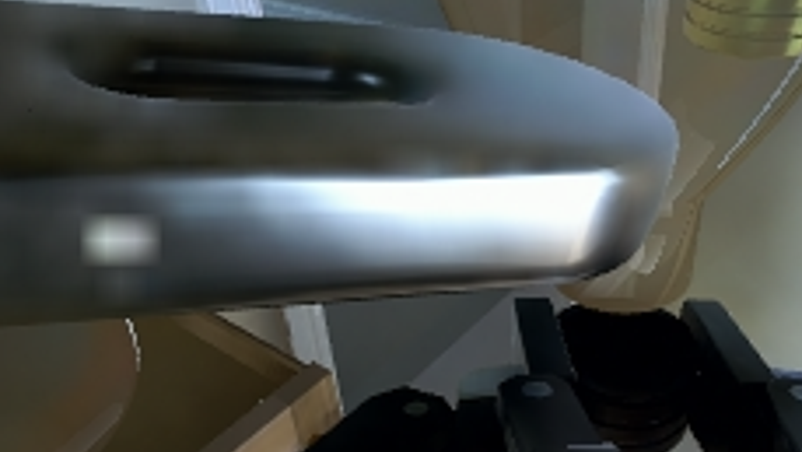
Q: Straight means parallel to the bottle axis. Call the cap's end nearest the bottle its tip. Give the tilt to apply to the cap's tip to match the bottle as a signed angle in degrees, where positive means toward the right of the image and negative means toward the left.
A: -3.3°

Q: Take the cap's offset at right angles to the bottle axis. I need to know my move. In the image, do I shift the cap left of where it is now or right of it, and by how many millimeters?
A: Left of it, 2.0 mm

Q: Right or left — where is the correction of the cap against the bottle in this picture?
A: Left

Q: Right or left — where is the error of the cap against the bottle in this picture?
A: Right
